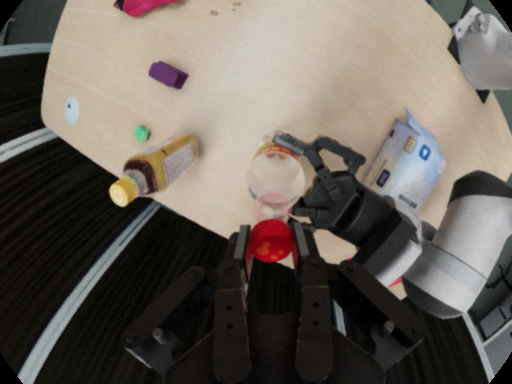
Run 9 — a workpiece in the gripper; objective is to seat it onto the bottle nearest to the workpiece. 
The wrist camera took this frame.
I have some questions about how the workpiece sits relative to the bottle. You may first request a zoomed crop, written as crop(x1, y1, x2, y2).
crop(210, 170, 310, 270)
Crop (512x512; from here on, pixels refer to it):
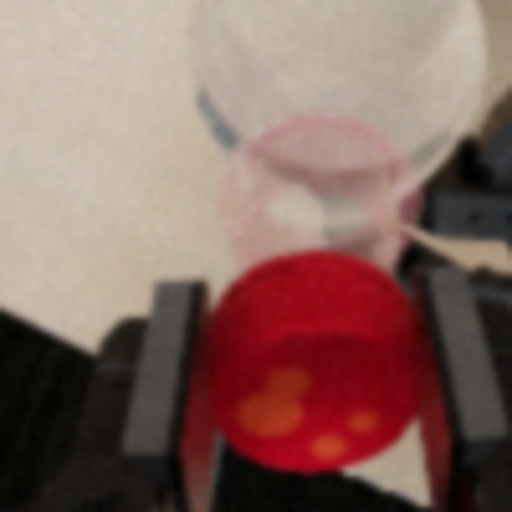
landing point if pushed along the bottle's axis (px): (315, 285)
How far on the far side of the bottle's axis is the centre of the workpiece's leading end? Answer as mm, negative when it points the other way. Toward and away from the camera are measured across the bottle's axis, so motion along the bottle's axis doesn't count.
+5.6
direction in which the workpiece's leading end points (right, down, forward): [0.02, -0.51, 0.86]
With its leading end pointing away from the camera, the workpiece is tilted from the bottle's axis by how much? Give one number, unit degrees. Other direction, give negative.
-4
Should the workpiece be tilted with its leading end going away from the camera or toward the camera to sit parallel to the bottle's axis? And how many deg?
away, 4°
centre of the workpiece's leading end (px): (312, 329)
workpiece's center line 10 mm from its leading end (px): (315, 378)
